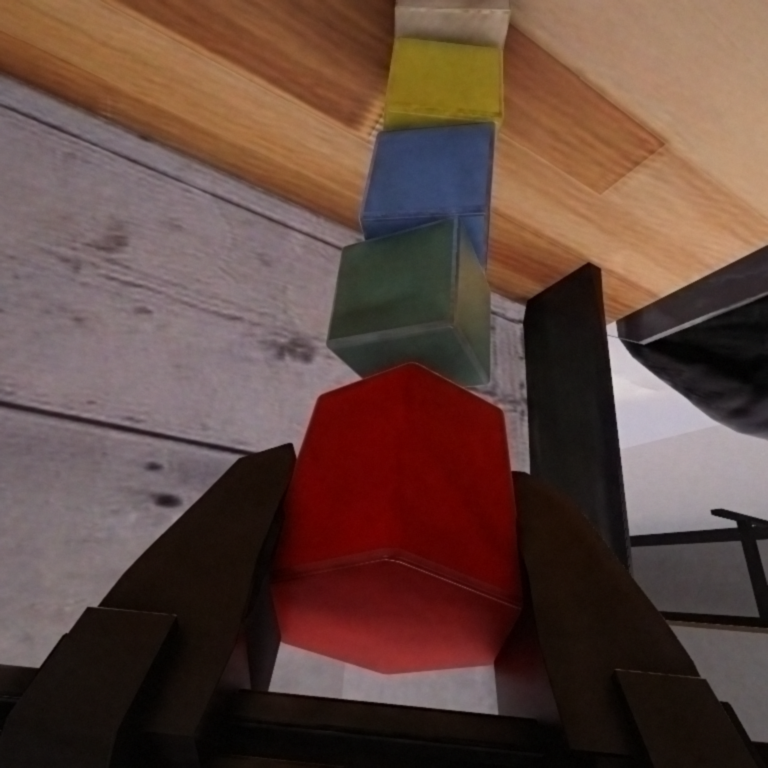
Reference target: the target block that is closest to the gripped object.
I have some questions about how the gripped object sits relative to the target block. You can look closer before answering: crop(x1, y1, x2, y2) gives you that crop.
crop(110, 328, 550, 768)
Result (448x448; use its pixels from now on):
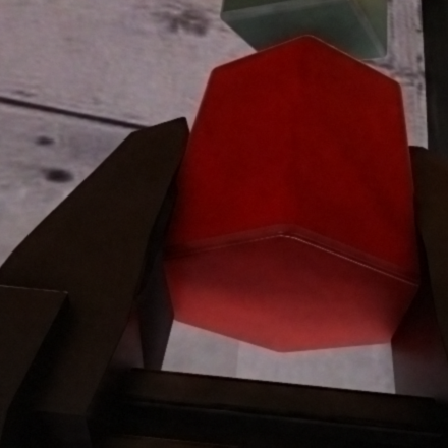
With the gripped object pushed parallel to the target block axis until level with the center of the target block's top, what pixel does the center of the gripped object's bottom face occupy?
(306, 44)
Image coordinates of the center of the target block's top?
(307, 41)
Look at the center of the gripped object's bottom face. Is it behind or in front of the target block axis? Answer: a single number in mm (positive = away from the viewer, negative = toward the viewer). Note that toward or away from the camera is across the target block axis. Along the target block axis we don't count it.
1.7
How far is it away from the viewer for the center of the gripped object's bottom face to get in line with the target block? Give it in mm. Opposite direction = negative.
-1.7
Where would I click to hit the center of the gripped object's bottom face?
(302, 111)
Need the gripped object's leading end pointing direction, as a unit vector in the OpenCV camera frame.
[0.08, -0.65, 0.76]
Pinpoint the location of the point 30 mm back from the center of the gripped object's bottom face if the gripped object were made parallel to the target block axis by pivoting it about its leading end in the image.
(294, 265)
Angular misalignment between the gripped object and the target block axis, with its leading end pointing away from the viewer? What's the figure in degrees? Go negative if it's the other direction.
24
